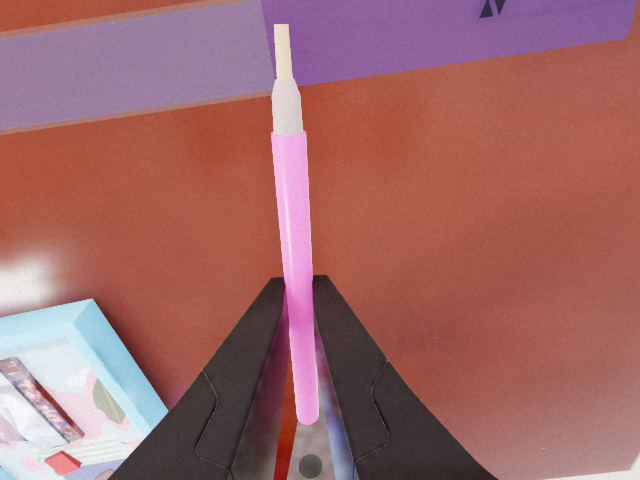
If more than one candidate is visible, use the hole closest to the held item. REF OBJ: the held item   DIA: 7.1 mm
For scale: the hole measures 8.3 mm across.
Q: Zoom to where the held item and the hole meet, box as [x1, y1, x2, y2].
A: [220, 270, 430, 480]
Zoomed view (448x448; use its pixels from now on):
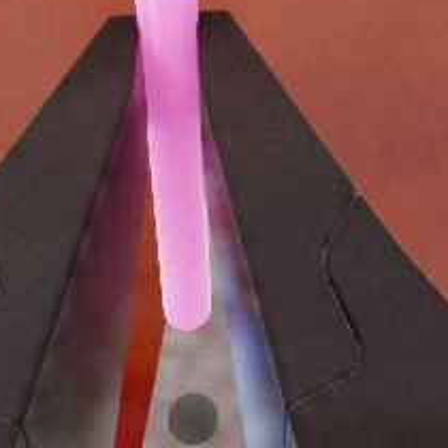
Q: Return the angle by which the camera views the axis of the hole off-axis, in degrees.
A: 29°
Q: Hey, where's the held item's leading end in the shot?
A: [187, 308]
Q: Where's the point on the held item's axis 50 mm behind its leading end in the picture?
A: [169, 38]
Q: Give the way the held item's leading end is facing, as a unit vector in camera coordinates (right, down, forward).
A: [0.03, 0.88, 0.47]
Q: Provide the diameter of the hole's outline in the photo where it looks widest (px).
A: 53 px
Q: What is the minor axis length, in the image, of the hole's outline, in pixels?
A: 50 px
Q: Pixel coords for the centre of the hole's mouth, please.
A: [193, 418]
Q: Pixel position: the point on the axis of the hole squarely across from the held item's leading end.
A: [188, 324]
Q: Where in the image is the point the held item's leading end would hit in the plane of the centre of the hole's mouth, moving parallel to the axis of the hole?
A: [191, 402]
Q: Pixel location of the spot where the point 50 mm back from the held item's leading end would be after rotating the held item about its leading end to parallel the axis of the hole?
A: [175, 42]
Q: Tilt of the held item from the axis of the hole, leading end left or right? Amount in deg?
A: Right, 1°
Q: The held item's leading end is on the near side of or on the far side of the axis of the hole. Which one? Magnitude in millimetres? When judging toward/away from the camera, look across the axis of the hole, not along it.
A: Far side, 3 mm
